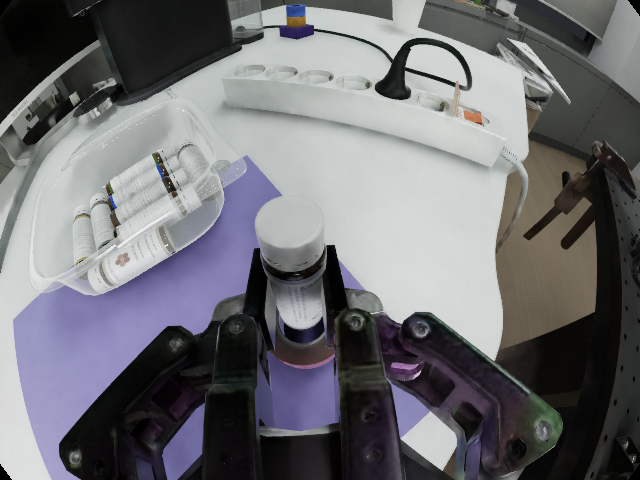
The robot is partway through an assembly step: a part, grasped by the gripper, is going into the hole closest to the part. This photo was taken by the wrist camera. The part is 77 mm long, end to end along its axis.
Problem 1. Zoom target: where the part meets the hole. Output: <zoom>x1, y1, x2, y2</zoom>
<zoom>210, 210, 380, 380</zoom>
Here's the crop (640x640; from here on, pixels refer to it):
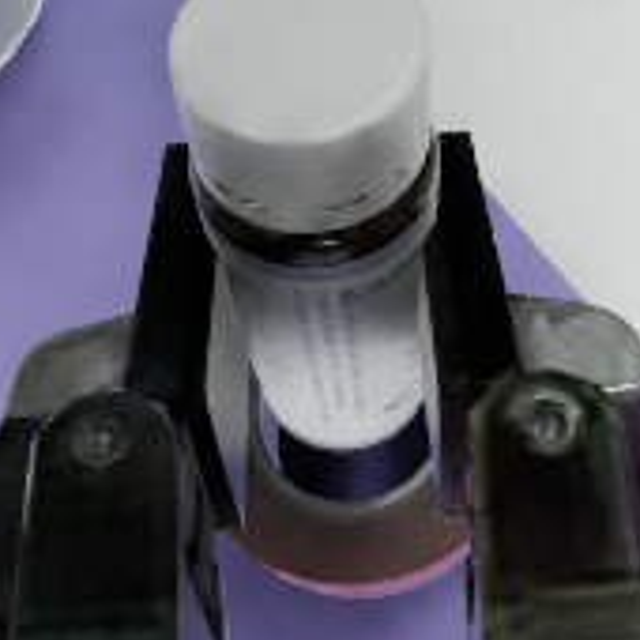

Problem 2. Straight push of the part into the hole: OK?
No. Swing the part's upper end 5° toward the viewer, pivoting on its bottom. Shift the part 4.4 mm toward the viewer. Then push it straight in.
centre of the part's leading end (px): [345, 379]
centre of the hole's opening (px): [350, 411]
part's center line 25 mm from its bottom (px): [334, 308]
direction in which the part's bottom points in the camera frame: [-0.01, 0.58, 0.81]
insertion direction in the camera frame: [-0.01, 0.51, 0.86]

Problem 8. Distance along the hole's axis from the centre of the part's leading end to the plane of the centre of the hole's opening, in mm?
Unclear when looking along the axis: about 0 to 13 mm. A side view would help.
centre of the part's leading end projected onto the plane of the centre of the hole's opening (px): [346, 382]
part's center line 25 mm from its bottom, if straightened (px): [334, 324]
